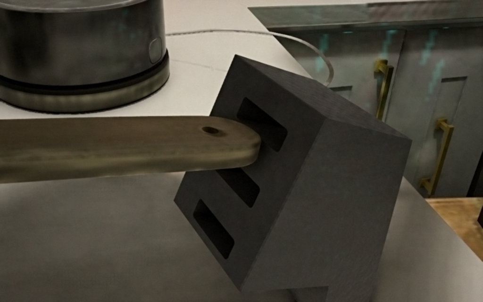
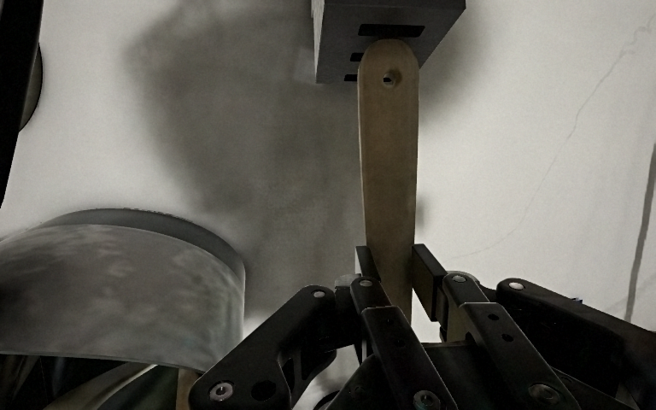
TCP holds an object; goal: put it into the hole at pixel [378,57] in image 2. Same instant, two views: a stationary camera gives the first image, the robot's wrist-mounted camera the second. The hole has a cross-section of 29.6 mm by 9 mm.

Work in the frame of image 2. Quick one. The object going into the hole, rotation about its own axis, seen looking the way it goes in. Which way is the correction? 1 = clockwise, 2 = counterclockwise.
1
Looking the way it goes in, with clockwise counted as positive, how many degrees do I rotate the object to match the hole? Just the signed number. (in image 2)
+3.7
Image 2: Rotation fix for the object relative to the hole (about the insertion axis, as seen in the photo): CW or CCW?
CW
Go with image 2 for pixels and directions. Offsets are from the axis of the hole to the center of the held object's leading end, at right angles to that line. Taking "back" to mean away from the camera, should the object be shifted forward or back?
back
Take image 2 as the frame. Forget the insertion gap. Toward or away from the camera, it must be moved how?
Away from the camera
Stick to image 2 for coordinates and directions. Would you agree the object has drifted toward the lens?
Yes
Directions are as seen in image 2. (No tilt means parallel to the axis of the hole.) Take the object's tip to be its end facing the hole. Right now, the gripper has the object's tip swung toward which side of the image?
Right
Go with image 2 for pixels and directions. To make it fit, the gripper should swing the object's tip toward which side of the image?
Left
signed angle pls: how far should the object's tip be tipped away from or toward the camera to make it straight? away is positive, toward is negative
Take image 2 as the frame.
+11.2°
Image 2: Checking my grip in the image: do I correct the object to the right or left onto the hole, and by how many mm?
Left, 4.8 mm
